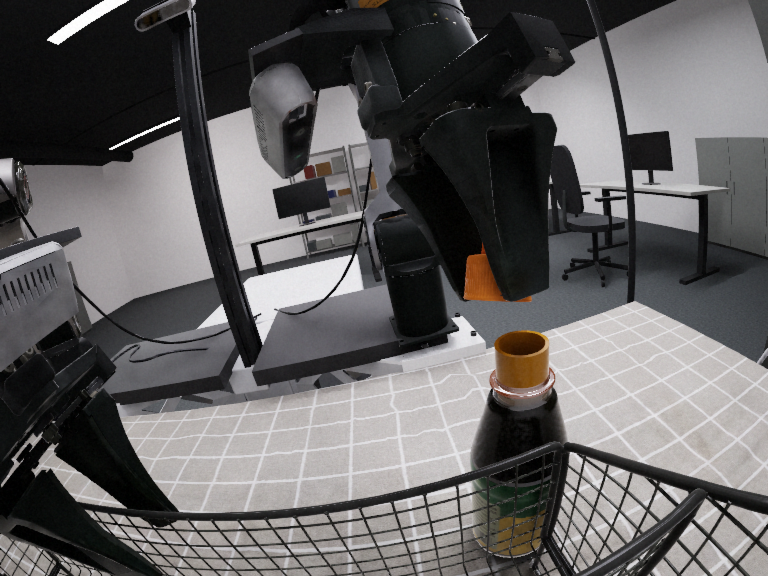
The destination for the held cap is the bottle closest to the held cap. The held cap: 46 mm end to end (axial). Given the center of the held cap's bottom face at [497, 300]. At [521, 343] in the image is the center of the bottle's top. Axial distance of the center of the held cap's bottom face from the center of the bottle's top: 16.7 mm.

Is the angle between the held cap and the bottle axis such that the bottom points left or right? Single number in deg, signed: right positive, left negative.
-7

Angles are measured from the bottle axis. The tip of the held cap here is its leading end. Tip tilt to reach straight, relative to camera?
20° away from the camera.

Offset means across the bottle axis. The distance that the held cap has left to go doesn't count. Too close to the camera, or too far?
Too far.

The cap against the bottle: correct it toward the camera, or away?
toward the camera

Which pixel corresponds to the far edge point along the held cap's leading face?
[497, 299]

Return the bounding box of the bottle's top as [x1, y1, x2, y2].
[494, 330, 549, 357]

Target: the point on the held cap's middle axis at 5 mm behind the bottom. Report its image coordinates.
[498, 289]

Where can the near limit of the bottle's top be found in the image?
[523, 357]

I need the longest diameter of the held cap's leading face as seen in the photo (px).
68

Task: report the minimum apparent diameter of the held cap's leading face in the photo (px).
2

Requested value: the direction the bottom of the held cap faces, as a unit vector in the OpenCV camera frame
[-0.04, 1.00, 0.00]

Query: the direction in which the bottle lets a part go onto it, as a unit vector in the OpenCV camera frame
[0.19, 0.94, 0.29]

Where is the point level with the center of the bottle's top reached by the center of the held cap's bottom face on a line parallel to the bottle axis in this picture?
[499, 332]

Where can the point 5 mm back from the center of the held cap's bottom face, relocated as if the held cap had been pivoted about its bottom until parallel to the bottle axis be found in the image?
[496, 290]
